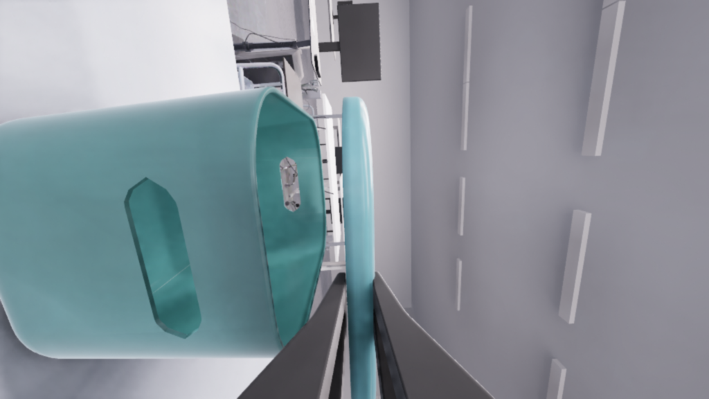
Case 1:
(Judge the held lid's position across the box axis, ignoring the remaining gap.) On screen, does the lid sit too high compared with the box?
No
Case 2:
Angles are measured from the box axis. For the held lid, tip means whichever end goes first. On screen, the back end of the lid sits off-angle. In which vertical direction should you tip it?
Up
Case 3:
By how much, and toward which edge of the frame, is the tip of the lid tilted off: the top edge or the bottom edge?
2° toward the top edge
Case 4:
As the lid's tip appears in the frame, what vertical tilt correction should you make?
Tip tilted down
